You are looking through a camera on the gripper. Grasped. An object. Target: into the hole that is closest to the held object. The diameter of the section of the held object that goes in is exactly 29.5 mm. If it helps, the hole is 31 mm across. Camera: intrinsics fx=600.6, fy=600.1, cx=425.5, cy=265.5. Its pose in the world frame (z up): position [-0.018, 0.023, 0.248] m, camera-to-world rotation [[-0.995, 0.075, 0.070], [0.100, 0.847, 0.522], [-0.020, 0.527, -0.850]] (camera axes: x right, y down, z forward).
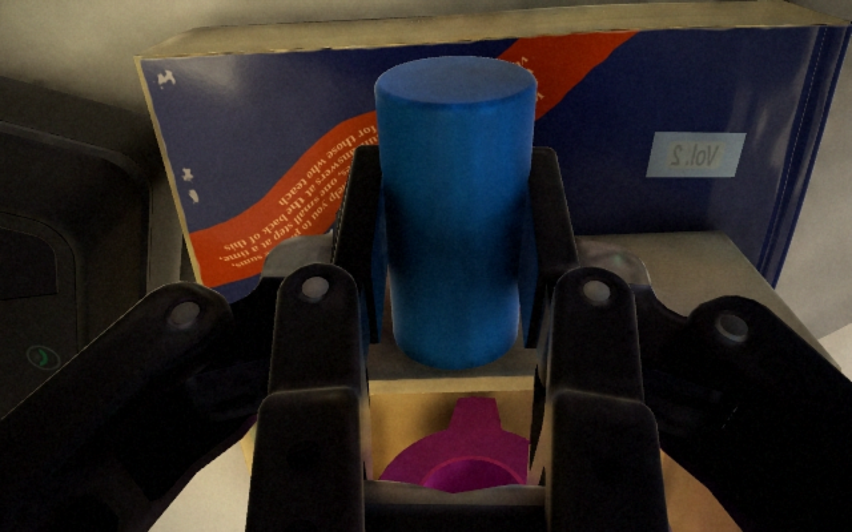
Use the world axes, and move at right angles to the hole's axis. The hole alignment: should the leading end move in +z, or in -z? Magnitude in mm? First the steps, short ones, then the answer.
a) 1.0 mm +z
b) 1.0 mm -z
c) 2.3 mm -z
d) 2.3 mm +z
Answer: Move right ≈ -0.2 mm, along [-1.00, 0.00, -0.04]
Move away from the camera ≈ -2.3 mm, along [0.04, 0.00, -1.00]
z: -0.2 × -0.04 + -2.3 × -1.0 = 2.3 mm
=> d
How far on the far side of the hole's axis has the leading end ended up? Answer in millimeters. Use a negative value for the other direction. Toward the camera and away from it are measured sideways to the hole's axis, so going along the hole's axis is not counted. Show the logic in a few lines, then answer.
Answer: Leading end at (455, 329), hole at (471, 502)
Gap along the axis ≈ 60.8 mm
Pushed straight in, it lands at (470, 495)
Its miss has a component of 6.9 px away from the camera
Scale that way ≈ 2.98 px/mm
Offset = 6.9 / 2.98 = 2.3 mm
=> 2.3
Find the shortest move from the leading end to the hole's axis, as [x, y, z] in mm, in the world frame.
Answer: [0.1, 0.0, 2.3]
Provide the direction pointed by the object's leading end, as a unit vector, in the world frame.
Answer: [0.07, 1.00, -0.05]
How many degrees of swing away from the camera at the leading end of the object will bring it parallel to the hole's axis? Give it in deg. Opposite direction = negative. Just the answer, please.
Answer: -3
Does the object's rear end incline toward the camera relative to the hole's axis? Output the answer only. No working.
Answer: yes
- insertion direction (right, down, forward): [0.10, 0.85, 0.52]
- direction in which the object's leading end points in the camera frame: [0.03, 0.82, 0.57]
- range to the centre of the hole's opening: 18.5 cm
